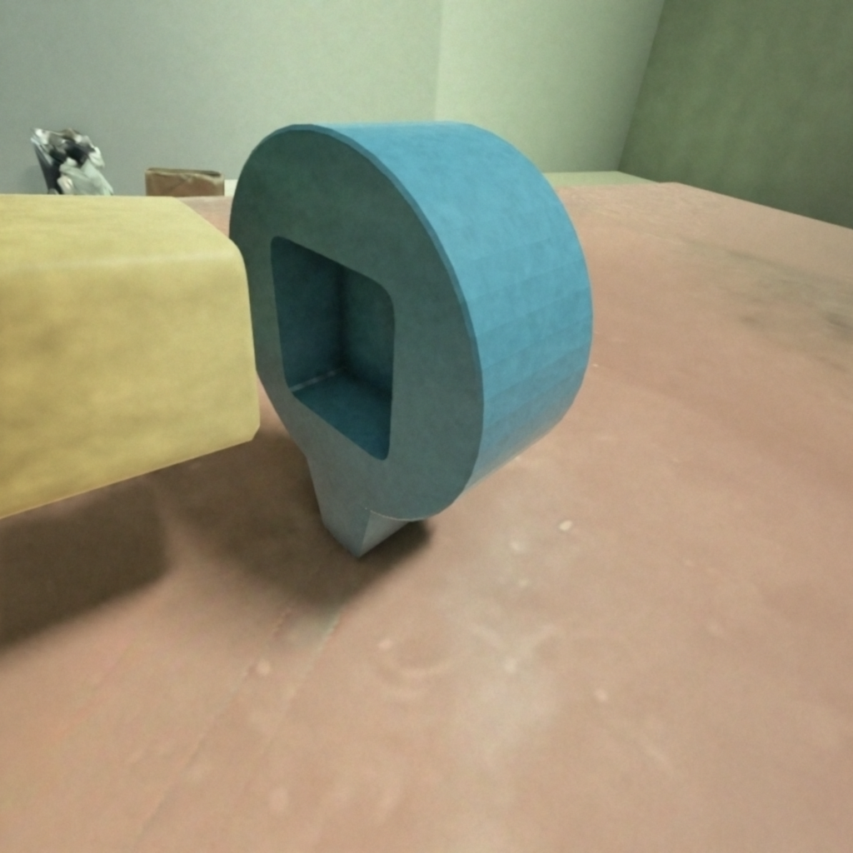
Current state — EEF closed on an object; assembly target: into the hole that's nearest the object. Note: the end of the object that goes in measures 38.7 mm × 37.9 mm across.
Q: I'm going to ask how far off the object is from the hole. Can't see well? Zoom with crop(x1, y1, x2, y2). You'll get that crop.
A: crop(30, 0, 550, 520)
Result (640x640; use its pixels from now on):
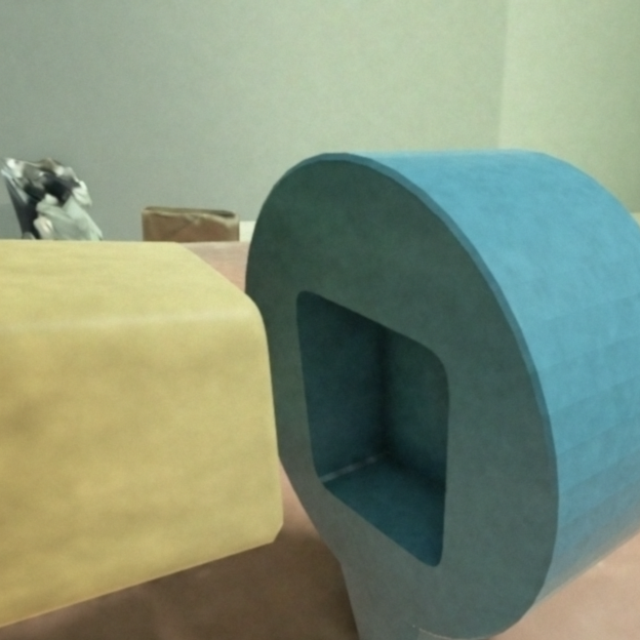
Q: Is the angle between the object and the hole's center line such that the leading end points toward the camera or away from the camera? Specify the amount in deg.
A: Toward, 6°
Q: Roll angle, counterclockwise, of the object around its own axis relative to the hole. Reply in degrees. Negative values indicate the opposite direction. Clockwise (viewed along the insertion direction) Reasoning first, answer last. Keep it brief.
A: Across its leading end, its midline runs from (223, 268) to (251, 490)
Matched to the hole, that would run from (223, 268) to (251, 489)
So it's rolled about 1° counterclockwise
Answer: 1
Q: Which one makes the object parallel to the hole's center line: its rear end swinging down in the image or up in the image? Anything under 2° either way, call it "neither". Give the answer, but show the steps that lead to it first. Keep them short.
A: Leading end at (238, 391)
20 mm back along its center line: (92, 411)
If it were straight, that would be at (101, 428)
The difference has a component of 20.3 px up in the image
At about 7.73 px/mm, that's 20.3 / 7.73 = 2.6 mm
Its rear end leans asin(2.6 / 20) = 7° that way, so its leading end points down in the image
Answer: Down
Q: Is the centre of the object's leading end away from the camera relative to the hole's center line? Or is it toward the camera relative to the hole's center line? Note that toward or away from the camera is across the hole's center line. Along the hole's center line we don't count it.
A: Away
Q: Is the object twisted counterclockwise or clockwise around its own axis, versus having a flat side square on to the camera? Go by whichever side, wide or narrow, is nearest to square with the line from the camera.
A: Clockwise
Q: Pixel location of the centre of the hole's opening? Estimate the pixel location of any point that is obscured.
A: (368, 432)
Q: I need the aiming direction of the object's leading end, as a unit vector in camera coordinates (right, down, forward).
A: [0.80, -0.26, 0.54]
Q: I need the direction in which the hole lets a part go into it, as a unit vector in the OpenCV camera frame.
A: [0.70, -0.39, 0.60]
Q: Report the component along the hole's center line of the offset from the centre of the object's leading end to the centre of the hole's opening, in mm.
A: 15.6 mm
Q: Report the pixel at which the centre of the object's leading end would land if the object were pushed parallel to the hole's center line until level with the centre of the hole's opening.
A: (324, 367)
